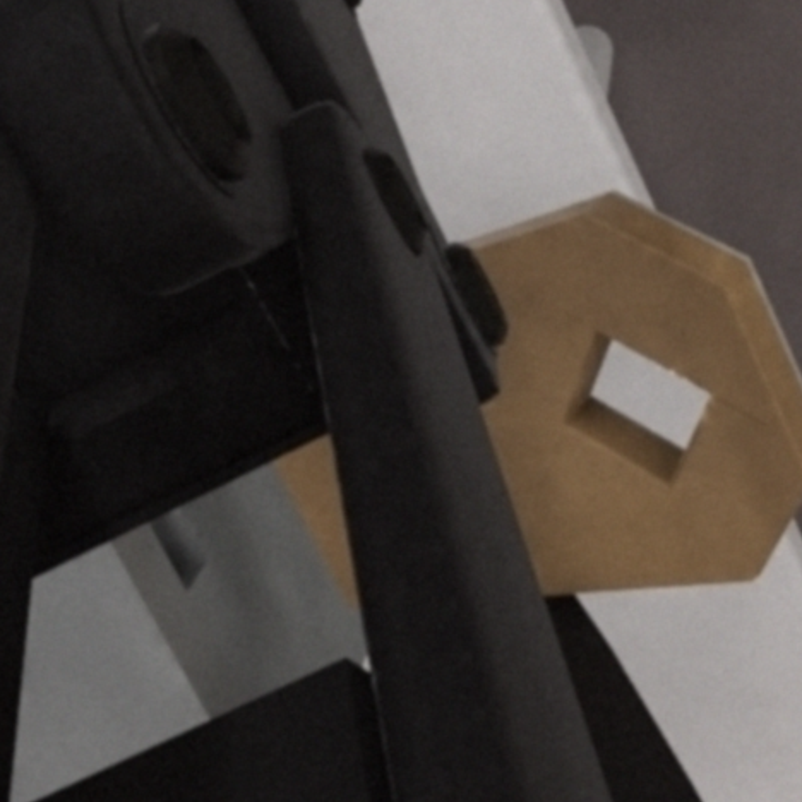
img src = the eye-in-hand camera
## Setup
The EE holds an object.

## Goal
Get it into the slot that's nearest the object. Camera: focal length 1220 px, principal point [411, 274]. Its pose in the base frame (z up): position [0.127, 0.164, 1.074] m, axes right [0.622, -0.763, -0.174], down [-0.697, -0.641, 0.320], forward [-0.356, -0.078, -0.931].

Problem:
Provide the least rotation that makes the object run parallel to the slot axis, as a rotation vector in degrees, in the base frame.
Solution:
[11, 22, -3]
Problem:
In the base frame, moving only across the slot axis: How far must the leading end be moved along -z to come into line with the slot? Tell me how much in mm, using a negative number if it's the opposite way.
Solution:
4
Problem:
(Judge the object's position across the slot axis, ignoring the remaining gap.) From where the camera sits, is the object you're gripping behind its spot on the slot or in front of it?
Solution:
In front
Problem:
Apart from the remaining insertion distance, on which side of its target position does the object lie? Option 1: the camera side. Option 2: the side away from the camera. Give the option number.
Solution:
1
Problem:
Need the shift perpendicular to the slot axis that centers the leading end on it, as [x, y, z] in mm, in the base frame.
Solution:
[3.1, 6.4, -4.5]
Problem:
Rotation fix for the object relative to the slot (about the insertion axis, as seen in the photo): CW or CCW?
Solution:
CCW
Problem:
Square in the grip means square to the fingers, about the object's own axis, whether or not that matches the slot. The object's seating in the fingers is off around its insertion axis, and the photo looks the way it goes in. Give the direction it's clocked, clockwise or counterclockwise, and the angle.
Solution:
clockwise, 2°
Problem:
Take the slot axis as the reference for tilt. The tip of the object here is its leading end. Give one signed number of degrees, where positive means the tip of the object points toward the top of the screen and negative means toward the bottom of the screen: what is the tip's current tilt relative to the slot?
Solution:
5
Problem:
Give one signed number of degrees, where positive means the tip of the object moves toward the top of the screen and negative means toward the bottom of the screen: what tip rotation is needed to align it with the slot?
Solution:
-5
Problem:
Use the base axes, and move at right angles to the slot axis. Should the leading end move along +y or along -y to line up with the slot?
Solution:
+y
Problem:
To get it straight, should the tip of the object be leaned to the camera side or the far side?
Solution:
Lean it 25° to the camera side.
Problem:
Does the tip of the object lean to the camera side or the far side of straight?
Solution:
It leans to the far side, by 25°.
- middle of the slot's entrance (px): [128, 449]
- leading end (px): [295, 462]
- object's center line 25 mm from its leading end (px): [456, 431]
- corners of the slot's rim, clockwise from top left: [40, 326], [68, 304], [207, 560], [187, 592]
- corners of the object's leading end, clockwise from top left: [205, 336], [240, 313], [379, 580], [349, 610]
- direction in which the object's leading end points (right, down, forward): [-0.71, 0.23, 0.66]
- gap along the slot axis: 21 mm
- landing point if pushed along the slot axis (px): [141, 516]
